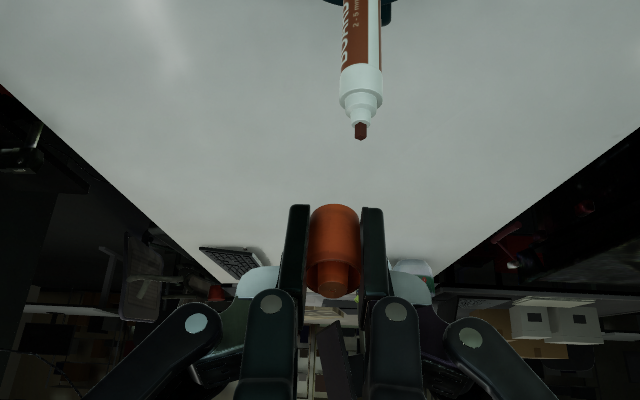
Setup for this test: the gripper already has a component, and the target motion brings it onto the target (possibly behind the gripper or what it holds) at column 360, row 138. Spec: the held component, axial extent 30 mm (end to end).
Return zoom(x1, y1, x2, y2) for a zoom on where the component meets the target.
zoom(250, 120, 450, 320)
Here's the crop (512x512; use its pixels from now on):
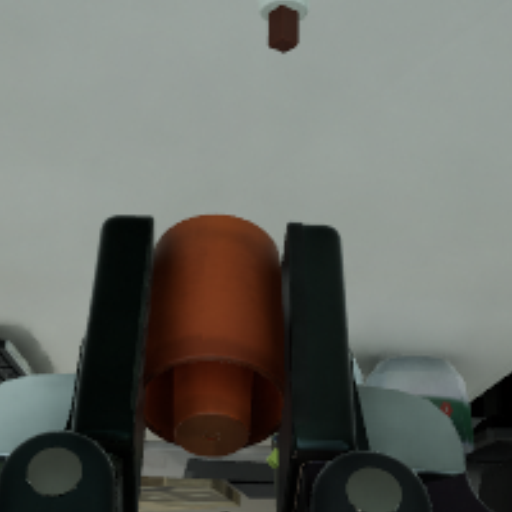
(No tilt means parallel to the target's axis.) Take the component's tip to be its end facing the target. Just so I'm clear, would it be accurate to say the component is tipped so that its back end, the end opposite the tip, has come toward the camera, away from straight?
Yes
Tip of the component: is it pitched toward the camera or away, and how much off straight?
Away, 26°
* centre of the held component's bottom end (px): [216, 259]
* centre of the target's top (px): [283, 46]
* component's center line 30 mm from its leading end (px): [211, 435]
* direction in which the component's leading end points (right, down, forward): [0.05, -0.67, 0.74]
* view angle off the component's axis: 45°
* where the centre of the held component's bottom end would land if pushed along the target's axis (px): [223, 45]
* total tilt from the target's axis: 26°
